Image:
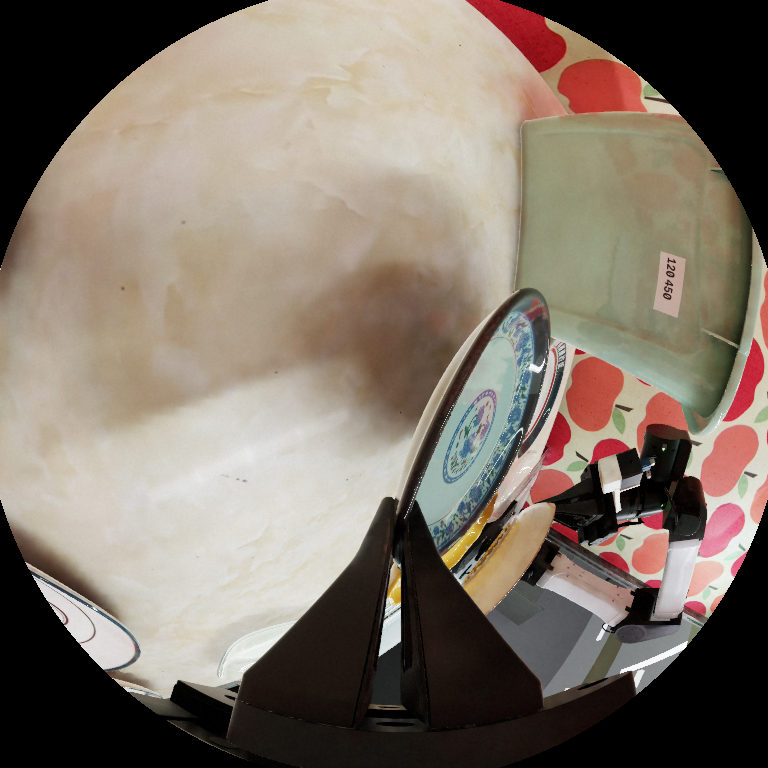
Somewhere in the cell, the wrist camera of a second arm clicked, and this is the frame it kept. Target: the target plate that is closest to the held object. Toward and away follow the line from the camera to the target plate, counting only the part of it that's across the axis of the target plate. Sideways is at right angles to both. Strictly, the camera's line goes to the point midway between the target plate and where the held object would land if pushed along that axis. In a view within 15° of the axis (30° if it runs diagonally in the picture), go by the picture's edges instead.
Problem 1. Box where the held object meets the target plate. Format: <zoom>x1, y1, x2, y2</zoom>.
<zoom>340, 400, 620, 680</zoom>
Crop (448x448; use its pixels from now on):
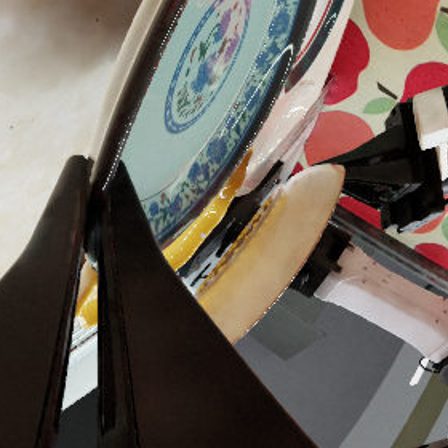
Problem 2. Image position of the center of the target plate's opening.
(175, 241)
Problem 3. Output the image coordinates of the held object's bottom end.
(237, 243)
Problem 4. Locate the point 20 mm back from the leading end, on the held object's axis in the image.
(258, 257)
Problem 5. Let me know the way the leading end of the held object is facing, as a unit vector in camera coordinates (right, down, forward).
[-0.71, -0.42, 0.57]
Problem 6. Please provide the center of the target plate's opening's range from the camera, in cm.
36.7 cm
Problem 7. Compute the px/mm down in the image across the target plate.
1.3
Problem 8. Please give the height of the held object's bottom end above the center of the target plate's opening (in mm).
40.5 mm
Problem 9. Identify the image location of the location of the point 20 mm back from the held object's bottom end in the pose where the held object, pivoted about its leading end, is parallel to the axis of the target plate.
(258, 258)
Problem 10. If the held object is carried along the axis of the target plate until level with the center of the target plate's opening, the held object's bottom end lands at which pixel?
(196, 212)
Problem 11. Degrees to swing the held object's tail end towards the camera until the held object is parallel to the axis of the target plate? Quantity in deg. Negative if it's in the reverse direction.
9
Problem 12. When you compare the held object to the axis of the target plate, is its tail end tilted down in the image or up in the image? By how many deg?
up, 2 degrees
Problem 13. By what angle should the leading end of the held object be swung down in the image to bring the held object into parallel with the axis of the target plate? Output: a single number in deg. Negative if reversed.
-2
